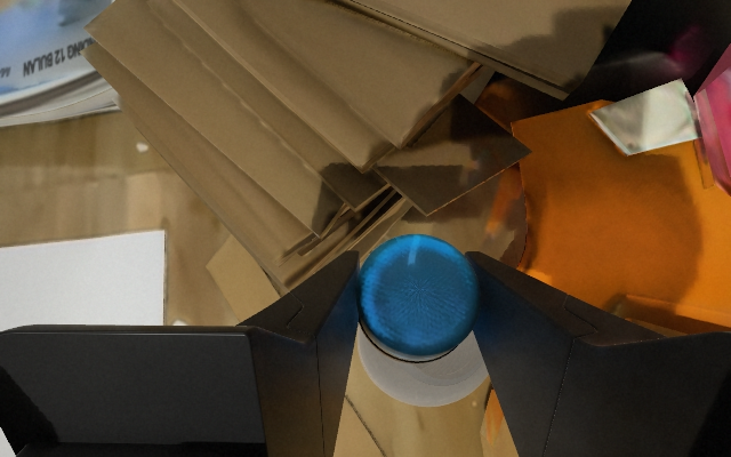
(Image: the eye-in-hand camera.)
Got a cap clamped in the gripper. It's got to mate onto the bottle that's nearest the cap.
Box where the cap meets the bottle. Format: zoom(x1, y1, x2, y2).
zoom(230, 170, 510, 450)
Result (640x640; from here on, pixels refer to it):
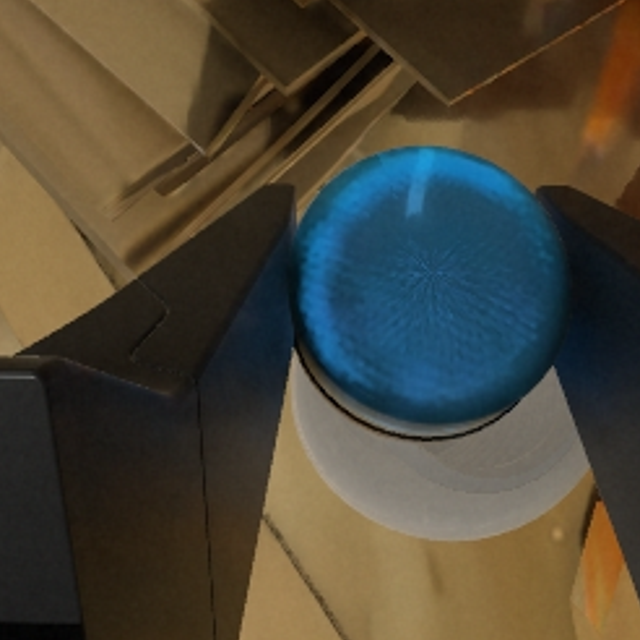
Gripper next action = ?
Tilt the cap's rear end 12° toward the bottom of the picture, pivoting on its leading end. Move the cap 11.2 mm to the right and 9.3 mm toward the bottom of the picture. Then push it straight on.
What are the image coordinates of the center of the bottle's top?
[487, 379]
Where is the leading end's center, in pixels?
[415, 307]
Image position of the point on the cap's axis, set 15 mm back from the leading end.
[431, 274]
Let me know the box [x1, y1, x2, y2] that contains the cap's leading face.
[288, 188, 545, 443]
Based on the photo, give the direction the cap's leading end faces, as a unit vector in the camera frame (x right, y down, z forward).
[0.00, 0.42, 0.91]
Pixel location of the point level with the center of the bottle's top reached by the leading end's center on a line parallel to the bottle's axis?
[405, 310]
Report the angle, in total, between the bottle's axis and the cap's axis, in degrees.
12°
